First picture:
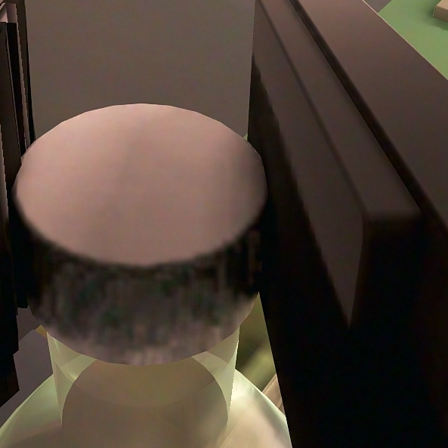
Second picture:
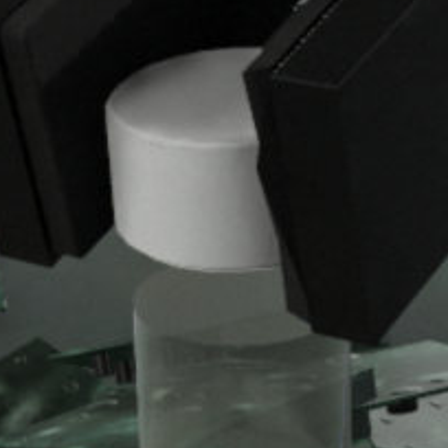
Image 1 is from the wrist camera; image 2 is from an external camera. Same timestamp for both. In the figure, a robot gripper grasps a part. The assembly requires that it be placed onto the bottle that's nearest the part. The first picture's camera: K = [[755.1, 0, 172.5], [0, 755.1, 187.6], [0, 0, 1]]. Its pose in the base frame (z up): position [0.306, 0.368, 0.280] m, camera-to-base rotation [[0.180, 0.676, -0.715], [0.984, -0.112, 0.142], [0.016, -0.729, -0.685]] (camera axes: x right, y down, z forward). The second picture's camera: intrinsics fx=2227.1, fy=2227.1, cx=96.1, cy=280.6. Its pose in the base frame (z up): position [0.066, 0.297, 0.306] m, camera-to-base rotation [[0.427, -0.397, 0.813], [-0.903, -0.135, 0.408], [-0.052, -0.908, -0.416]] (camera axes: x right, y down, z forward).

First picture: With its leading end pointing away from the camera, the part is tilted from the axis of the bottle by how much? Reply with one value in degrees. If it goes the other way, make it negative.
-2

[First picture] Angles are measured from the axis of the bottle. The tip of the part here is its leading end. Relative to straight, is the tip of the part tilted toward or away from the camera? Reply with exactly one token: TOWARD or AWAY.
TOWARD

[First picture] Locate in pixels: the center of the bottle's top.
x=143, y=320

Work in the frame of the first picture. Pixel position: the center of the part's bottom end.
x=142, y=274

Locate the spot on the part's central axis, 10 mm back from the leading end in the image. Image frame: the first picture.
x=141, y=204

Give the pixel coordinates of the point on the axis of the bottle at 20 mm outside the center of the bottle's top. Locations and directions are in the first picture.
x=141, y=194

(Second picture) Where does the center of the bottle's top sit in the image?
x=240, y=297

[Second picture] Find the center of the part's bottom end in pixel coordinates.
x=240, y=220

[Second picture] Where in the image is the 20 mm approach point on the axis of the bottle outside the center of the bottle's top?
x=235, y=111

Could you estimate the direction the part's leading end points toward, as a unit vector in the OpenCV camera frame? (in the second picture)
[0.08, 0.89, 0.44]

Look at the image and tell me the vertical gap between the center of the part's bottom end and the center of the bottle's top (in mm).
8 mm

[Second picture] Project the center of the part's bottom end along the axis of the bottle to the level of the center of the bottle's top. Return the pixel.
x=242, y=297

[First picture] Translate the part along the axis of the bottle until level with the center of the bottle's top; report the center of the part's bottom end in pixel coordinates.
x=143, y=322
